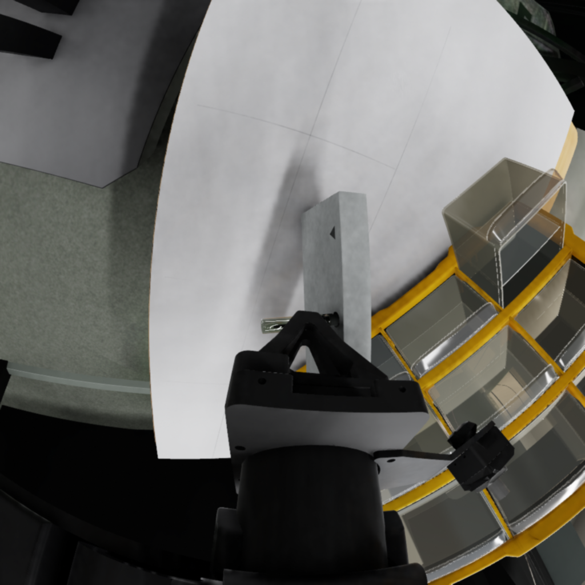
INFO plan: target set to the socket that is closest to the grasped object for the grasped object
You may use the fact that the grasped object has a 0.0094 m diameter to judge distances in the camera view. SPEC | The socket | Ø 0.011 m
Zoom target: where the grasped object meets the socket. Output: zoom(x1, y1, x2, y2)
zoom(300, 250, 400, 350)
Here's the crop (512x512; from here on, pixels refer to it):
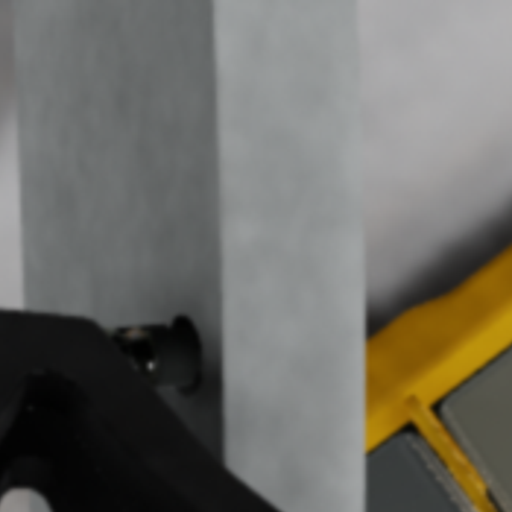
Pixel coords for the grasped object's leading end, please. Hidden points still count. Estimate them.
(188, 355)
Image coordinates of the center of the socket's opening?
(184, 355)
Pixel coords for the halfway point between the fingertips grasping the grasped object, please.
(34, 354)
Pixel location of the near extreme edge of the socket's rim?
(202, 354)
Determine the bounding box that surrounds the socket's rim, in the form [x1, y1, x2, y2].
[166, 314, 203, 397]
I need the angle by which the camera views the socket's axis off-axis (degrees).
65
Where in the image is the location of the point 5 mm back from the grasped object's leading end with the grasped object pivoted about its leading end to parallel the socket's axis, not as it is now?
(153, 358)
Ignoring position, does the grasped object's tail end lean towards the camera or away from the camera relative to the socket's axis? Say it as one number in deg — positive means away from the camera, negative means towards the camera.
1
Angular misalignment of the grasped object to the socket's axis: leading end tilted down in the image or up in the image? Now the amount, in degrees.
0°
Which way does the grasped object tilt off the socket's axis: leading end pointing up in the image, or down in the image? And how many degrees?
0°
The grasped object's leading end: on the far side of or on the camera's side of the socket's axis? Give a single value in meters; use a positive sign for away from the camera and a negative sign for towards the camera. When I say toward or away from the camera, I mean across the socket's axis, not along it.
-0.0024
